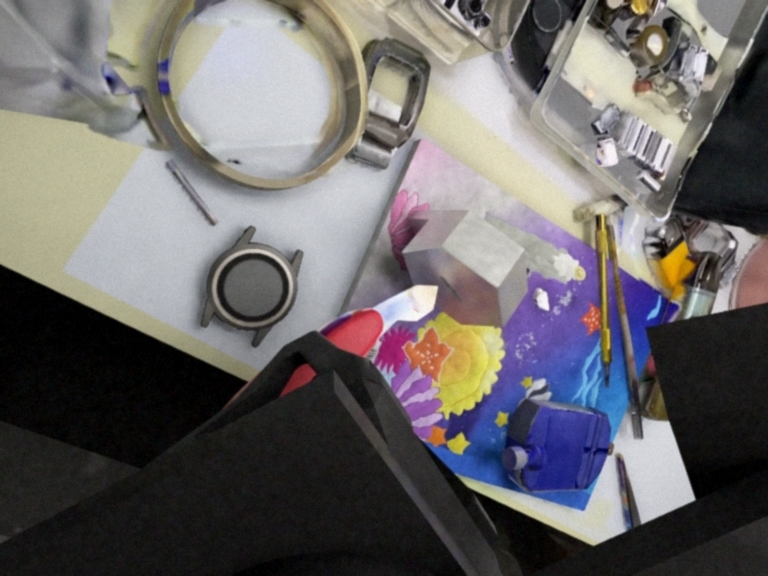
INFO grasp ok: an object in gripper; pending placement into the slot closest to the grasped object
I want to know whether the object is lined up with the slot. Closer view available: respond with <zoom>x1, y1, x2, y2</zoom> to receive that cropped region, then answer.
<zoom>340, 250, 490, 400</zoom>
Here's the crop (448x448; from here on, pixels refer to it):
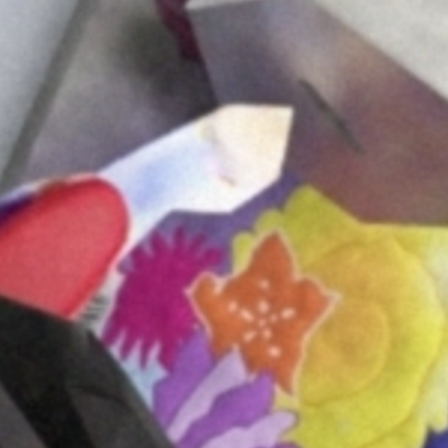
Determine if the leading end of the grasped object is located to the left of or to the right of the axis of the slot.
left
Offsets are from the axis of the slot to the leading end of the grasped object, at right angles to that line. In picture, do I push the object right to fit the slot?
Yes
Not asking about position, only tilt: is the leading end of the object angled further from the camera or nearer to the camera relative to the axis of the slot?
further
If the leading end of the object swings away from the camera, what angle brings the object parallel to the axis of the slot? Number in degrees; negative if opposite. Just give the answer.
-2
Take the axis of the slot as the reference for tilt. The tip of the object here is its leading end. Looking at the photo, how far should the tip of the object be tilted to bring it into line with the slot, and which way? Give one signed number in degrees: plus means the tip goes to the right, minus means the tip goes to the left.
-13°
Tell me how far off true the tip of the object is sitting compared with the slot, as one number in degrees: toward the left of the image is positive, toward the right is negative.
-13°
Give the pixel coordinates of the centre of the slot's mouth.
(333, 118)
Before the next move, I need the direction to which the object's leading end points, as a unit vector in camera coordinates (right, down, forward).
[0.74, -0.54, 0.39]
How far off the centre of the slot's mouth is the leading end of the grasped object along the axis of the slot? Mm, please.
2 mm
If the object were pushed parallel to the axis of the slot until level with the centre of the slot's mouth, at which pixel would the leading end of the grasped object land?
(300, 97)
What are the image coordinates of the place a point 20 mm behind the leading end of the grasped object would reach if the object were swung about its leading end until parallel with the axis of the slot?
(214, 210)
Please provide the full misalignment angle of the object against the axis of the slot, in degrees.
13
